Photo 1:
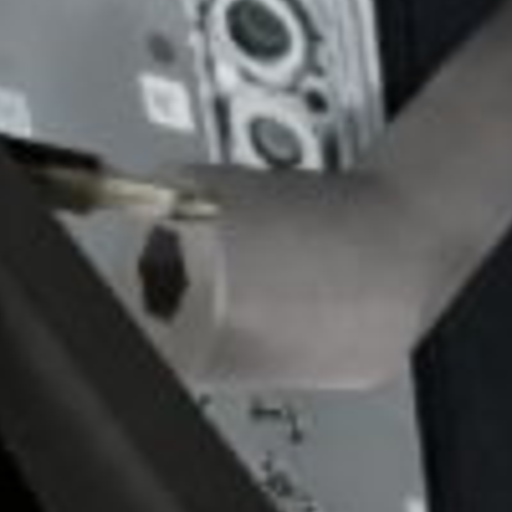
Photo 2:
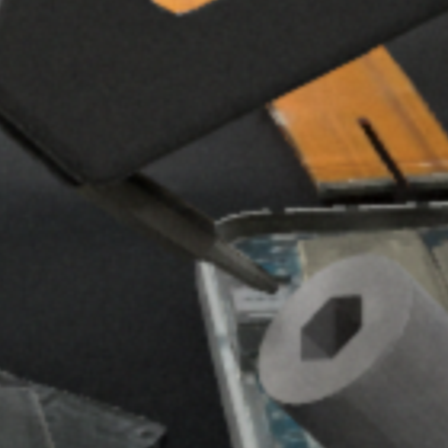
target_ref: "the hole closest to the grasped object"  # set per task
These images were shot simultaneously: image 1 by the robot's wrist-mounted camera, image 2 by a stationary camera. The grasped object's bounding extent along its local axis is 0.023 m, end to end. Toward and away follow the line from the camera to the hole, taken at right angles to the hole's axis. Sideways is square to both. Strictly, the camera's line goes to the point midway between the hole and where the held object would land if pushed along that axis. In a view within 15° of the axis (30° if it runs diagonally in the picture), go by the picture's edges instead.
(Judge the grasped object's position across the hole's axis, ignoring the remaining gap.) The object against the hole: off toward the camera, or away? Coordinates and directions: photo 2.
away

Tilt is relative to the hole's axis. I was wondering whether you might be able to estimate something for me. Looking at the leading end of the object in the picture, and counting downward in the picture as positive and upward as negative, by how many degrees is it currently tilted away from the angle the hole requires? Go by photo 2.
-9.9°

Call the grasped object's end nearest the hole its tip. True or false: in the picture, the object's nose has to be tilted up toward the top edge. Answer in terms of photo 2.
False
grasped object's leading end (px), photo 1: (213, 212)
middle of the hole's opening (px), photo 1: (162, 273)
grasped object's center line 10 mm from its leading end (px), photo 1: (79, 182)
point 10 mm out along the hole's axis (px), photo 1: (36, 270)
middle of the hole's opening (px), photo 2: (331, 327)
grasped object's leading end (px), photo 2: (274, 289)
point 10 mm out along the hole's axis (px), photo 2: (263, 260)
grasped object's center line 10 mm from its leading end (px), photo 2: (195, 238)
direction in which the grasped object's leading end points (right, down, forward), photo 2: [0.69, 0.45, 0.56]
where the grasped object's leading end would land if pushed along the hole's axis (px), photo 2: (279, 294)
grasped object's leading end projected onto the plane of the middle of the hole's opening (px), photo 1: (222, 213)

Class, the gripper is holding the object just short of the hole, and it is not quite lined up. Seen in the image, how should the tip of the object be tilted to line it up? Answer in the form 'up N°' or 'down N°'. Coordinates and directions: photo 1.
up 9.2°

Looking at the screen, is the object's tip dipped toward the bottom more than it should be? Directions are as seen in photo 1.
Yes
